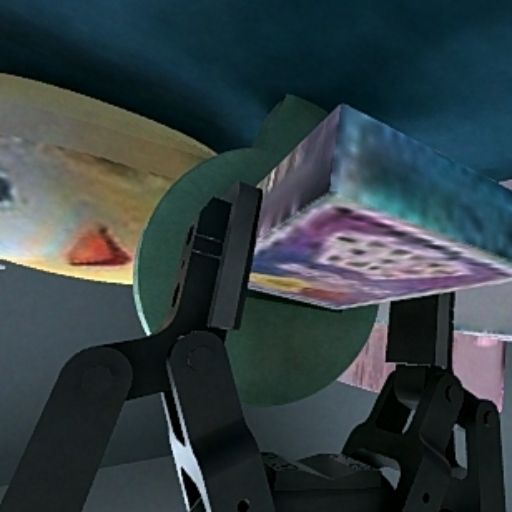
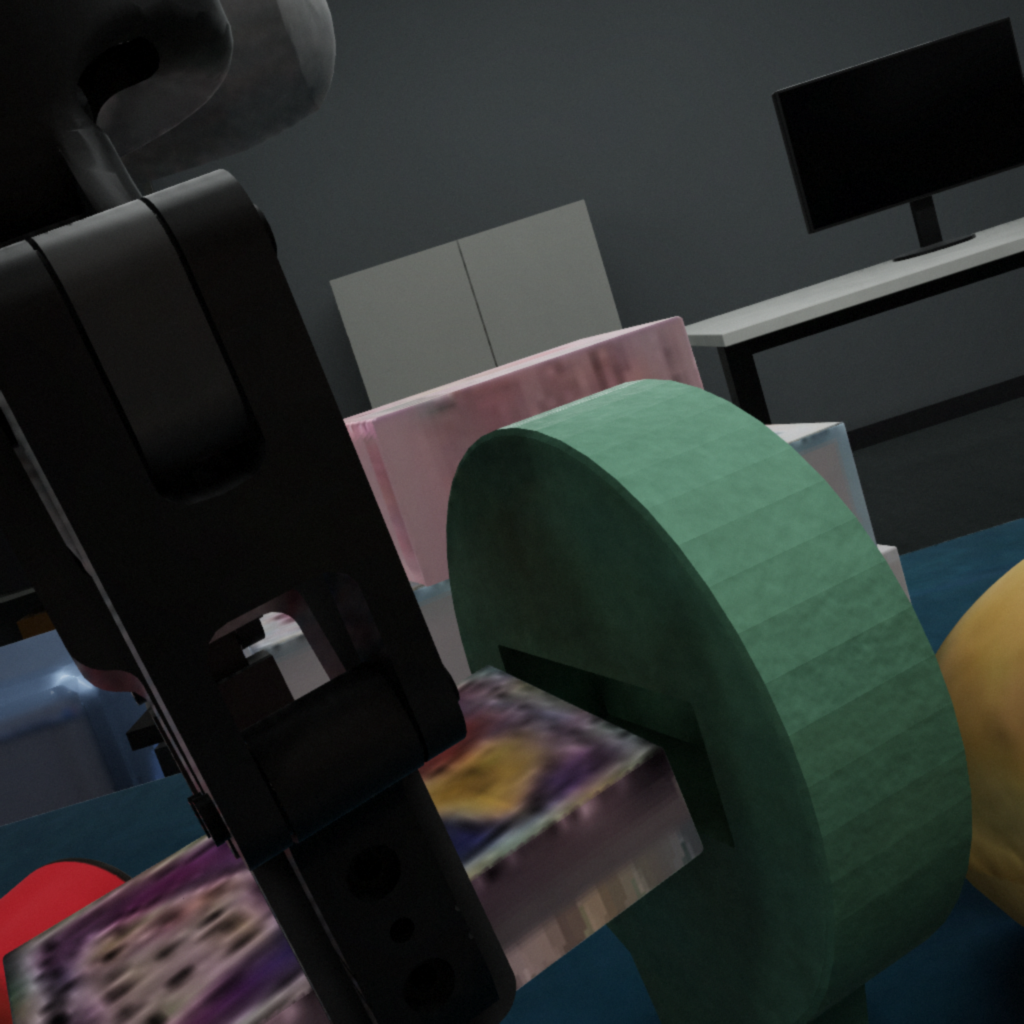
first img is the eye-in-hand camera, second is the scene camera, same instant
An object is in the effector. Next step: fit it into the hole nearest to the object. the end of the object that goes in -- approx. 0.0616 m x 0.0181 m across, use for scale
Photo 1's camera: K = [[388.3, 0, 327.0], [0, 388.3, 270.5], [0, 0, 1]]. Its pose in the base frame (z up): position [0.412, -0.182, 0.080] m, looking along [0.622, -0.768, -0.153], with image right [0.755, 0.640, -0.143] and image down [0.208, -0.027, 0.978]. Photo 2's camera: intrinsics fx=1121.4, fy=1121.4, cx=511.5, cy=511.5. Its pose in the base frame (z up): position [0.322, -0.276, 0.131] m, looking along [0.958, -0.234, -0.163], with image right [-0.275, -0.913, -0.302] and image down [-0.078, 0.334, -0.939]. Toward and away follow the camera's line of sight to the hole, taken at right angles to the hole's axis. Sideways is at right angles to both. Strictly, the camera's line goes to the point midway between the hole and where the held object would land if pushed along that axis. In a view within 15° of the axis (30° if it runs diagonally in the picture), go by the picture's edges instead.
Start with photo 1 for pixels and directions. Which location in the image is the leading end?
x=278, y=274
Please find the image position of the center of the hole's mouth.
x=280, y=274
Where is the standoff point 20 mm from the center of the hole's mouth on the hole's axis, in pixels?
x=300, y=271
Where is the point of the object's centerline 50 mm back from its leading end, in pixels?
x=345, y=247
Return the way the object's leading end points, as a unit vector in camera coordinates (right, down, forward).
[-0.52, 0.17, 0.84]
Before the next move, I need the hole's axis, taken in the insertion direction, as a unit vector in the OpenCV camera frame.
[-0.50, 0.06, 0.86]
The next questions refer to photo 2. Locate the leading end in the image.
x=586, y=741
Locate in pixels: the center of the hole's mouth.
x=598, y=731
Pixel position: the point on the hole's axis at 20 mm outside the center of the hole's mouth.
x=499, y=782
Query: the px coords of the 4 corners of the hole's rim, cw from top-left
x=496, y=644, x=691, y=702, x=736, y=849, x=532, y=752
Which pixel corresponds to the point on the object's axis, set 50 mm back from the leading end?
x=325, y=913
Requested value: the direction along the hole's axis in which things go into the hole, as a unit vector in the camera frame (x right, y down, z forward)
[0.85, -0.34, 0.40]
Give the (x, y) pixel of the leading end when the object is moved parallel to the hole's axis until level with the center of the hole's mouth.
x=605, y=731
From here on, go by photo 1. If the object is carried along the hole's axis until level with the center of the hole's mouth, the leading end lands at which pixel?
x=274, y=274
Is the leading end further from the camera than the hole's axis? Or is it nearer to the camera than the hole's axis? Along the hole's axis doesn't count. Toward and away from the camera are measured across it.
Nearer
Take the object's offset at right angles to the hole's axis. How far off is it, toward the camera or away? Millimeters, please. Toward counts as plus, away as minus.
+2.6 mm
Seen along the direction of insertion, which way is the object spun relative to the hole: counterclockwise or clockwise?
It's spun clockwise.
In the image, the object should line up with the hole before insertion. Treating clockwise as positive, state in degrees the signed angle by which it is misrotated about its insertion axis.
+3°
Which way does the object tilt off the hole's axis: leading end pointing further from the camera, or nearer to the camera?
Nearer
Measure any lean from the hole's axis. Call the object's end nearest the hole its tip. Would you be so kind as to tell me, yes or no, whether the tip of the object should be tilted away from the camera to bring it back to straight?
Yes
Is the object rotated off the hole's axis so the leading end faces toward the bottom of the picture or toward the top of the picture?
Down
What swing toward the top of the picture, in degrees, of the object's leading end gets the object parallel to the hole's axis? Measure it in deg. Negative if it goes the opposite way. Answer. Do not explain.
6
